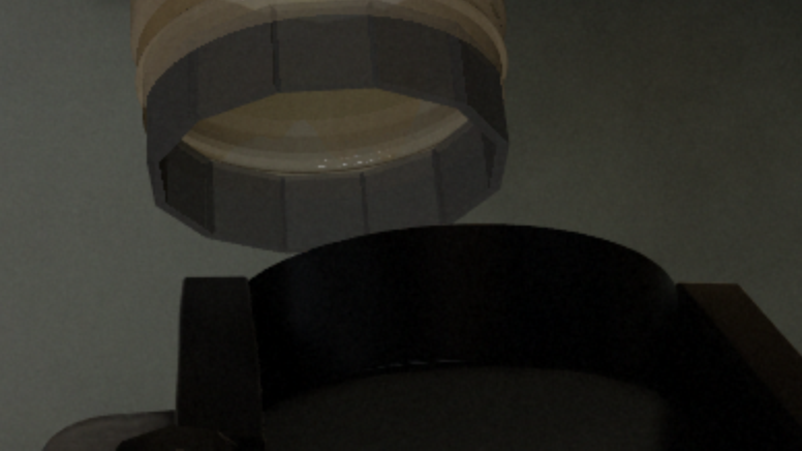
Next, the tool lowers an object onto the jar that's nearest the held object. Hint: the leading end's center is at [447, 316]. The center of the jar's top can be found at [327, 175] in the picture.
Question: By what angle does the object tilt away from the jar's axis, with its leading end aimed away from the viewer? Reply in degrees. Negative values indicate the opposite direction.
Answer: -1
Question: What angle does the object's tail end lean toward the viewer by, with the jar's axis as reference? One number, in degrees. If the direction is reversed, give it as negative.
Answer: -1
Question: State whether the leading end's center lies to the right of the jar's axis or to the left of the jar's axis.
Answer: right
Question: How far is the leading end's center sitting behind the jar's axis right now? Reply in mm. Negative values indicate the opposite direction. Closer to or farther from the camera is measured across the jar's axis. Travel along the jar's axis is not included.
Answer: -1.2
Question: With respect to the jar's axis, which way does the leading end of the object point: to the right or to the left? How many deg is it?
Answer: 1 degree right
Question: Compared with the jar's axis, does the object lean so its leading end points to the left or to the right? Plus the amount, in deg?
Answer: 1 degree right
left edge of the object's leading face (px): [226, 327]
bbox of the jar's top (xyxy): [149, 83, 507, 252]
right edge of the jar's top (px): [510, 160]
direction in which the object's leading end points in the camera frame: [0.00, -0.86, 0.50]
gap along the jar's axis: 19.3 mm
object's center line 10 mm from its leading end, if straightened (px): [456, 404]
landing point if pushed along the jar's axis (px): [430, 162]
